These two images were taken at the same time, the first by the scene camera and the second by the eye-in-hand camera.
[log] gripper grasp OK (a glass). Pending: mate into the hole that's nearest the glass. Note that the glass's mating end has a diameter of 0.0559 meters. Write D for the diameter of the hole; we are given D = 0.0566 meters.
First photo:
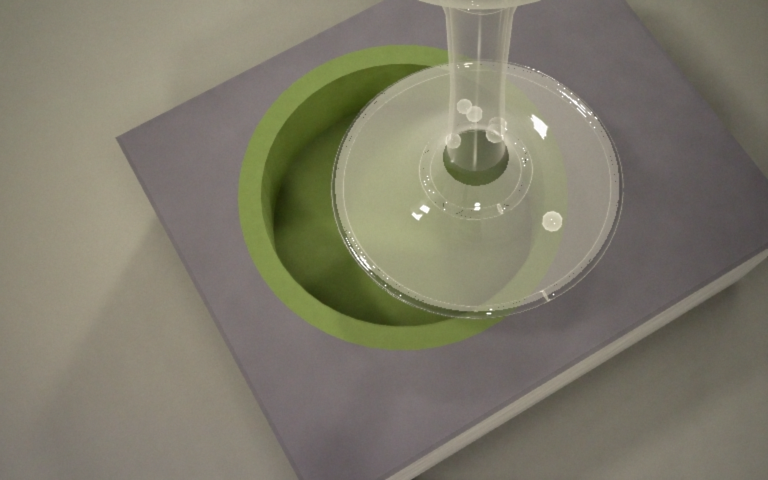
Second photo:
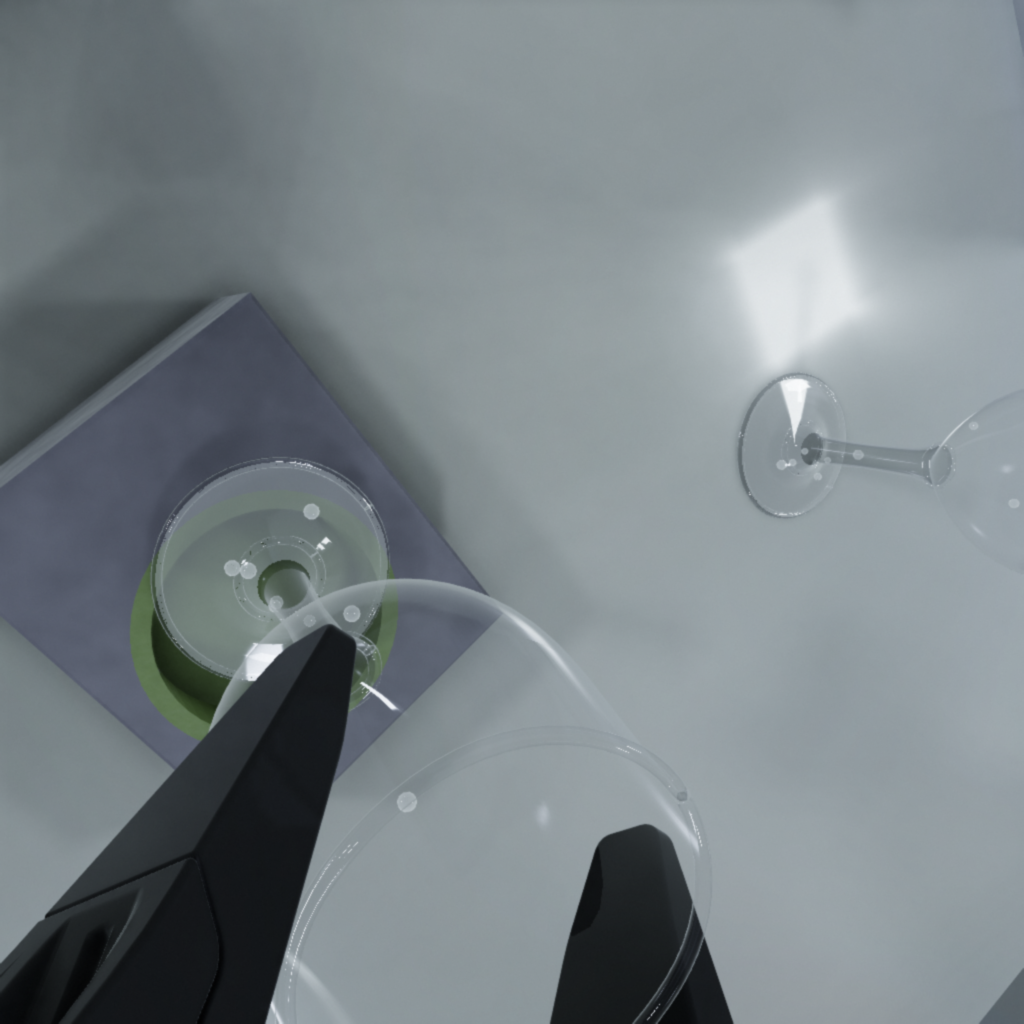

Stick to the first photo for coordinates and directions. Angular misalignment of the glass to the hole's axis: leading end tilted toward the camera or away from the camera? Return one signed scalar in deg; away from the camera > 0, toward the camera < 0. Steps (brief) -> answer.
If it were straight, the glass would be seen about 23° from end-on
It's seen about 27° from end-on
Its back end leans 27 - 23 = 4° away from the camera, so its leading end points toward the camera
Answer: -4
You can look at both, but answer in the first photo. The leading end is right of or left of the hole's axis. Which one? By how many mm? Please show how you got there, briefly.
Leading end at (476, 184), hole at (402, 188)
Gap along the axis ≈ 4.7 mm
Pushed straight in, it lands at (474, 193)
Its miss has a component of 72.2 px right
Scale that way ≈ 5.02 px/mm
Offset = 72.2 / 5.02 = 14.4 mm
Answer: Right, 14.4 mm
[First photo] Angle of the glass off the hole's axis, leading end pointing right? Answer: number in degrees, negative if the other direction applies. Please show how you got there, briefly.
Leading end at (476, 184)
50 mm back along its center line: (476, 25)
If it were straight, that would be at (503, 48)
The difference has a component of 29.0 px left
At about 7.02 px/mm, that's 29.0 / 7.02 = 4.1 mm
Its back end leans asin(4.1 / 50) = 5° that way, so its leading end points right
Answer: 5
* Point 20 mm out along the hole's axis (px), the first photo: (402, 145)
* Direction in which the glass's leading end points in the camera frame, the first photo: [0.09, 0.40, 0.91]
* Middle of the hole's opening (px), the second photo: (273, 622)
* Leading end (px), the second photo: (273, 569)
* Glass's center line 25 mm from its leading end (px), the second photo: (297, 604)
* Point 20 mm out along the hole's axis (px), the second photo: (296, 645)
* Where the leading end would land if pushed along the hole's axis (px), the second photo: (268, 565)
